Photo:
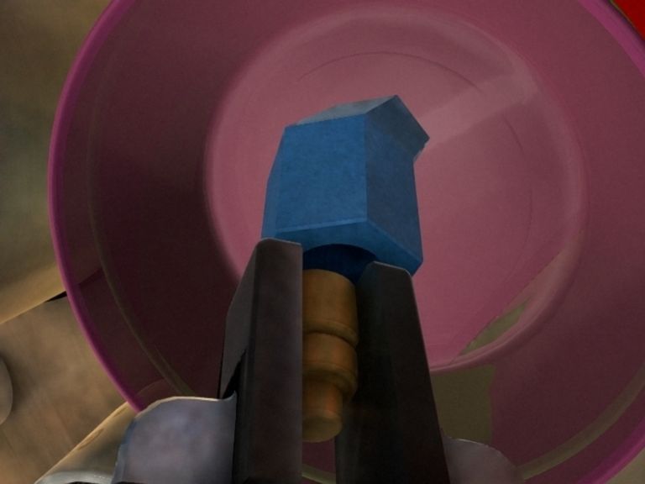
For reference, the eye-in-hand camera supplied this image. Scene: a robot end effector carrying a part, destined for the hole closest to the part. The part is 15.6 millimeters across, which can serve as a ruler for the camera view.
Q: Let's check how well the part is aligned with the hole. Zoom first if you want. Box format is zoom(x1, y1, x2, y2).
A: zoom(140, 114, 510, 484)
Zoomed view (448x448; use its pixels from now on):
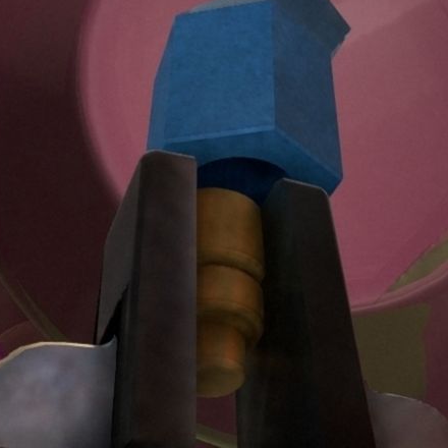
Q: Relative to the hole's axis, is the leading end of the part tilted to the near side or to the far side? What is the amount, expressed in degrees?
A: far side, 7.9°
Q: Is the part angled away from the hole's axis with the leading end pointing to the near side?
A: no
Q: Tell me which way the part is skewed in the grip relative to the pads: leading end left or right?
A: right
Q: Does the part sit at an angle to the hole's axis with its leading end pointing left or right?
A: left
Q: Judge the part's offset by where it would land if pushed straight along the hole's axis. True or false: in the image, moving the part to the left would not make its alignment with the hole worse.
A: False
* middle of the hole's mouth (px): [238, 193]
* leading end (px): [210, 224]
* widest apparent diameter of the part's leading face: 109 px
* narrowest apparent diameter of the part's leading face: 74 px
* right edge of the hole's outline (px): [296, 194]
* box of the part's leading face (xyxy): [156, 185, 265, 259]
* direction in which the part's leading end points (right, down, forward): [-0.01, -0.68, 0.73]
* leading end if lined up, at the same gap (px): [238, 224]
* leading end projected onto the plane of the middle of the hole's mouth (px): [212, 192]
